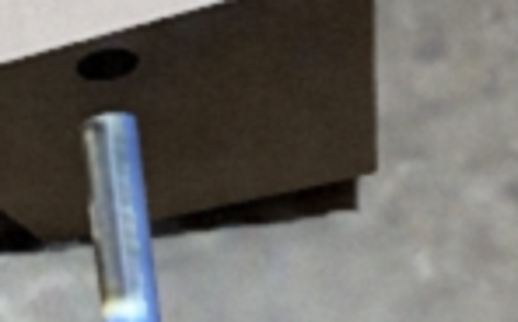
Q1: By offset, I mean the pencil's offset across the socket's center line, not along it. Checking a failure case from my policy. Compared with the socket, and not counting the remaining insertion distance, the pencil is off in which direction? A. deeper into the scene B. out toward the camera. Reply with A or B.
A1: A
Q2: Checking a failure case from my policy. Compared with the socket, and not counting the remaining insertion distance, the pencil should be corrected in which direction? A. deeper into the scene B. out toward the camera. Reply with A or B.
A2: B
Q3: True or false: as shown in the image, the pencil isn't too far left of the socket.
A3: False
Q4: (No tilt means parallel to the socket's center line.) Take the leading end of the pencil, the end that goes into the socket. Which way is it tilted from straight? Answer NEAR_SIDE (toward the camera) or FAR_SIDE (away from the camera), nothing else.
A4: NEAR_SIDE
